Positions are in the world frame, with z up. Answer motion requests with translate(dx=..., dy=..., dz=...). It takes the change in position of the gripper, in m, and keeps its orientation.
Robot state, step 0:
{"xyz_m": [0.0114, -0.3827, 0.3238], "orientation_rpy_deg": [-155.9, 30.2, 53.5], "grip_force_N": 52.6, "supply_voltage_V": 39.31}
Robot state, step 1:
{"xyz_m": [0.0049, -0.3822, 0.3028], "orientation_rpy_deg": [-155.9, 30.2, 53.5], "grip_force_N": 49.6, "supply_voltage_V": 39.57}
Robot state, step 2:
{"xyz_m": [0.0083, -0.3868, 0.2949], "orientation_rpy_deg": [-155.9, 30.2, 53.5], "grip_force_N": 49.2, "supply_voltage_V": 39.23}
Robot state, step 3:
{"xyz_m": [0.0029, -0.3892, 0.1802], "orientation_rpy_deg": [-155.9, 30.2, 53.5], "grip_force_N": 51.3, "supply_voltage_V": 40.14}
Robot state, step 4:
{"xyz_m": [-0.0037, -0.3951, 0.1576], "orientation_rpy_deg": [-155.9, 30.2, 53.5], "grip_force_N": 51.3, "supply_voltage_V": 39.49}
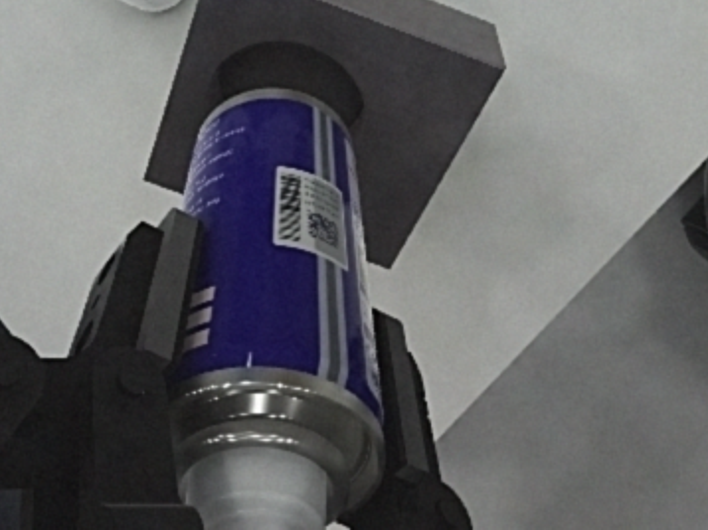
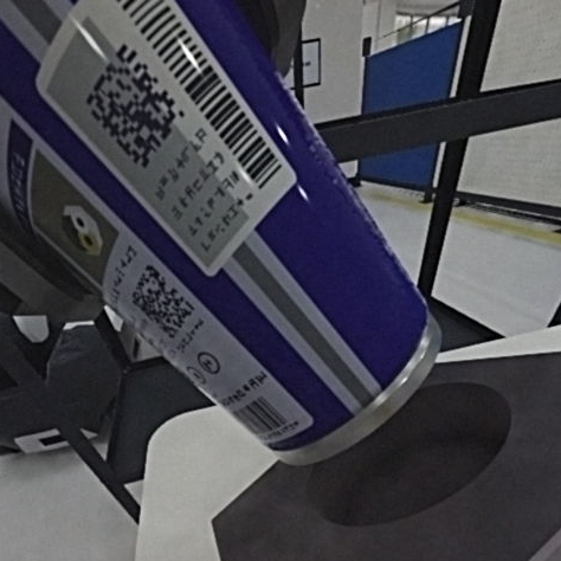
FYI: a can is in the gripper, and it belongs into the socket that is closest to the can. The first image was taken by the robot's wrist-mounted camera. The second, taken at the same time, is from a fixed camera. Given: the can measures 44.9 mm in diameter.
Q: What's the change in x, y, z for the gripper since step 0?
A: [-0.0151, -0.0124, -0.1662]
